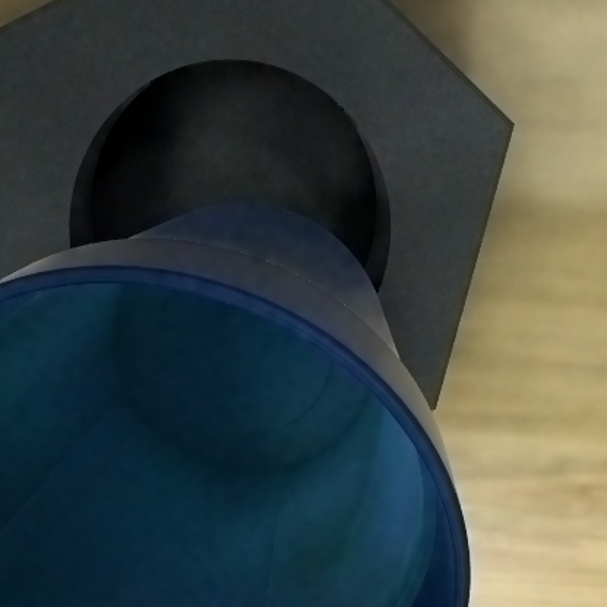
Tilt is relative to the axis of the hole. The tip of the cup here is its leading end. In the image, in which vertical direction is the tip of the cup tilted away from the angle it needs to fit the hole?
Up
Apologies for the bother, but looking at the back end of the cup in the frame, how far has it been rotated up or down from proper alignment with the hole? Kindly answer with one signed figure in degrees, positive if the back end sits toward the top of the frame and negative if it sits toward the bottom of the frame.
-2°
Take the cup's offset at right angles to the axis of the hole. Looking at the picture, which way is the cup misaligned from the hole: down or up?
Down
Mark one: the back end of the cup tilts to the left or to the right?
left
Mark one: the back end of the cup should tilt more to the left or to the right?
right
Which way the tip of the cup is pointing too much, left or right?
It points too much to the right.
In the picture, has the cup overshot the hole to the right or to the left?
It has overshot to the right.
